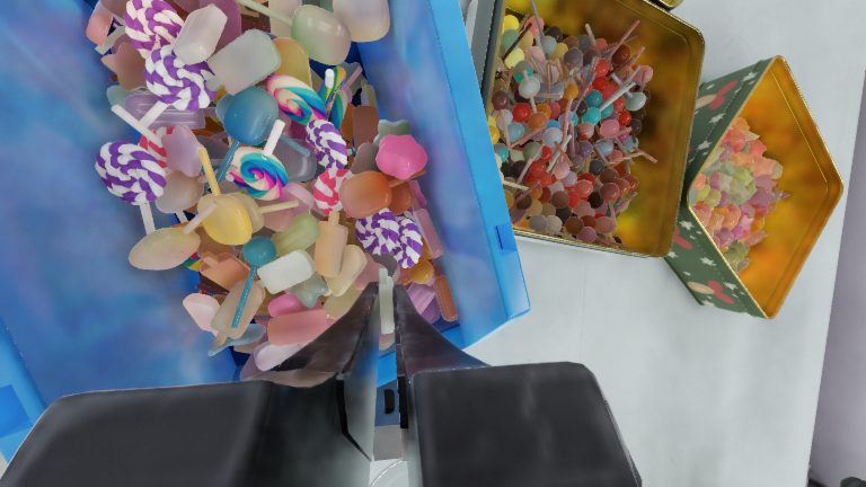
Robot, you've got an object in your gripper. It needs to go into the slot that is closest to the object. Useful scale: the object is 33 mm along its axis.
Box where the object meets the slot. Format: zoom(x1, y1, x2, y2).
zoom(290, 260, 490, 460)
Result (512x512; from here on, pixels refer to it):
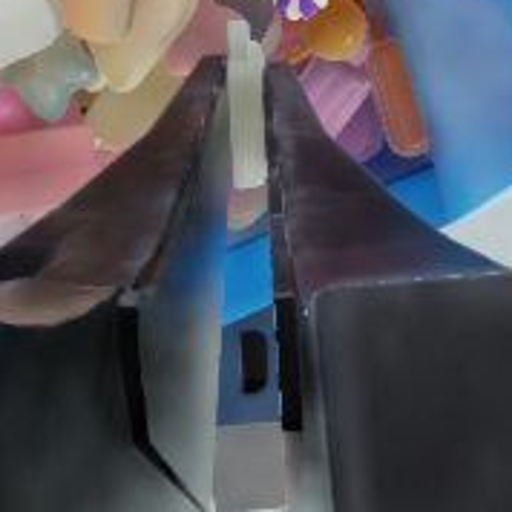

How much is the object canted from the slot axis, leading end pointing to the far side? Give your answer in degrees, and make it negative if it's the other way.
-8.5

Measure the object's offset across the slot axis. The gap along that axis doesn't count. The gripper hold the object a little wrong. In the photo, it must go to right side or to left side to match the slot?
Left side

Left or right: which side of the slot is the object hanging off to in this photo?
right

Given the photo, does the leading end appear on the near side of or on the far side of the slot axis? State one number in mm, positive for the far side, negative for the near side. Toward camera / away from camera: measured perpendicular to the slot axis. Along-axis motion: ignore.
1.0
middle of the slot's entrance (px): x=253, y=360
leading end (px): x=250, y=175
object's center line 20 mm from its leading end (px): x=246, y=84
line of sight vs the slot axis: 32.0 degrees
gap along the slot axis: 58.0 mm
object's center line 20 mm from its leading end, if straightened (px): x=246, y=94
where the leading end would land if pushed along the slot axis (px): x=260, y=355
